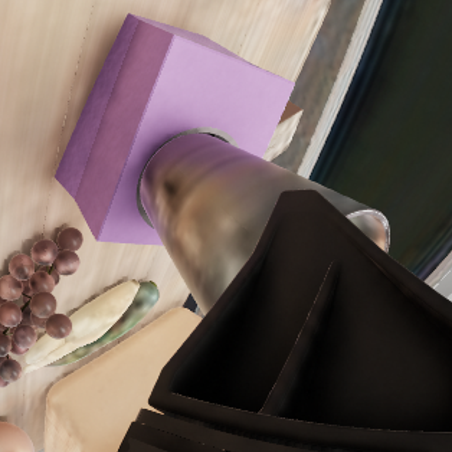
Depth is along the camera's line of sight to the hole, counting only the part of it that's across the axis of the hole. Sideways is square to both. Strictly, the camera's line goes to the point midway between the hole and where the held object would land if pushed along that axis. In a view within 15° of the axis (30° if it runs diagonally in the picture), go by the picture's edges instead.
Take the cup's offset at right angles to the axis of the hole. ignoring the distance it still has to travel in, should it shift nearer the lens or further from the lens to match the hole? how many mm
further from the lens, 9.2 mm
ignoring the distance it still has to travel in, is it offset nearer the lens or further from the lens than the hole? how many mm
nearer the lens, 9.2 mm
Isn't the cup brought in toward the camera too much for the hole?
Yes
